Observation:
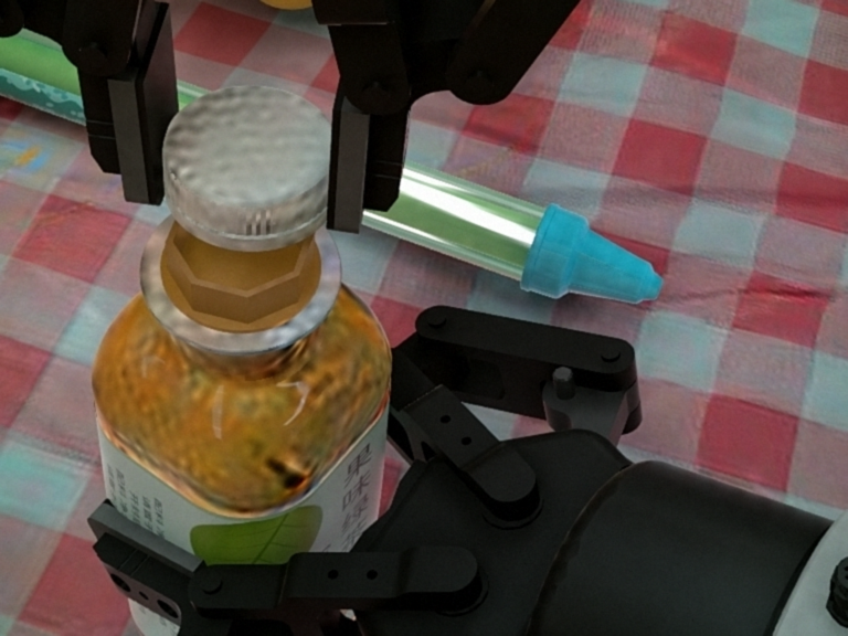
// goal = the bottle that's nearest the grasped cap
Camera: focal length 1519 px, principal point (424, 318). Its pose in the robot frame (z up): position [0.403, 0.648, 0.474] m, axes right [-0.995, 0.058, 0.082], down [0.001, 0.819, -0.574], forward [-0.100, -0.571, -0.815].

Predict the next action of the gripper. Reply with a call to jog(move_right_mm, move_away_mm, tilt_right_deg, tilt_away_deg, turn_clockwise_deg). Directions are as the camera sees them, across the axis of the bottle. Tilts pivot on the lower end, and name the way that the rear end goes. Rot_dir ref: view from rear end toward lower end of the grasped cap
jog(-2.5, -10.8, 0, -5, 0)

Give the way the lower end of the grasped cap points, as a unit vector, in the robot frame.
[0.01, 0.08, -1.00]

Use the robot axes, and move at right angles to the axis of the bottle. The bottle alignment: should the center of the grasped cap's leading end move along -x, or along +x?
+x

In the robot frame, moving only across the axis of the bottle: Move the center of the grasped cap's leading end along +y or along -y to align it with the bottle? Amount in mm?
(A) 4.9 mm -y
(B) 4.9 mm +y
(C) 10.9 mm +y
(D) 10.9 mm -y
C

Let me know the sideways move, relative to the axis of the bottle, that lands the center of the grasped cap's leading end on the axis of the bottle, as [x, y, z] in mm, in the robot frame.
[2.3, 10.9, 0.0]
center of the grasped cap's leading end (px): (251, 188)
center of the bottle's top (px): (240, 236)
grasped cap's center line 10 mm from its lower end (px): (251, 153)
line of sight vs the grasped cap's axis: 45 degrees
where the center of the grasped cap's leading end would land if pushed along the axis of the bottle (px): (252, 195)
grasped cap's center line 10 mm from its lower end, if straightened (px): (251, 156)
